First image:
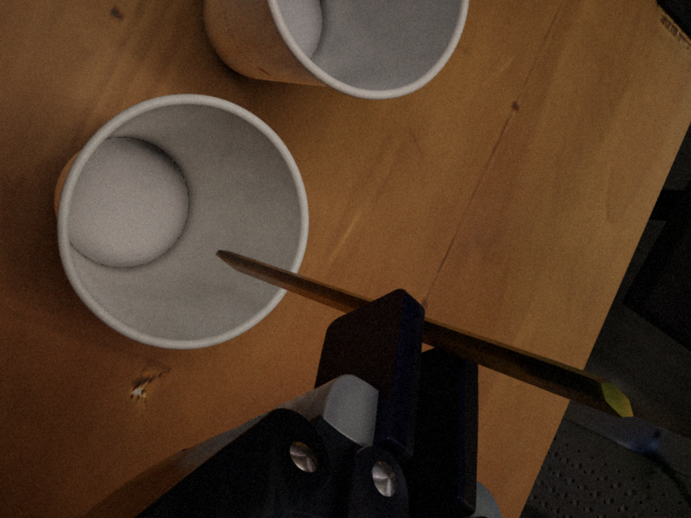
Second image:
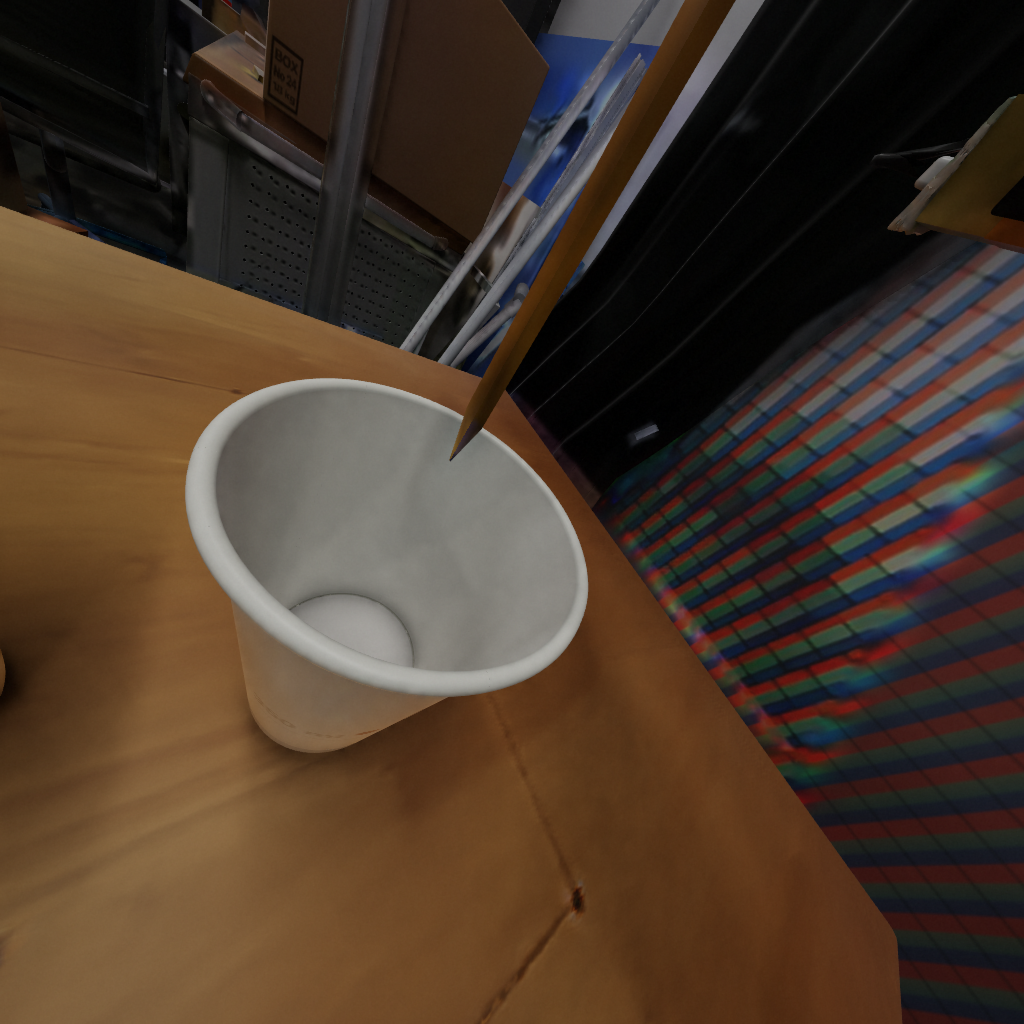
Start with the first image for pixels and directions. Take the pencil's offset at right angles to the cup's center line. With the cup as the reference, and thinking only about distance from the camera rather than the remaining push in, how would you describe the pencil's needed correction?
Closer to the camera
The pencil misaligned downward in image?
Yes
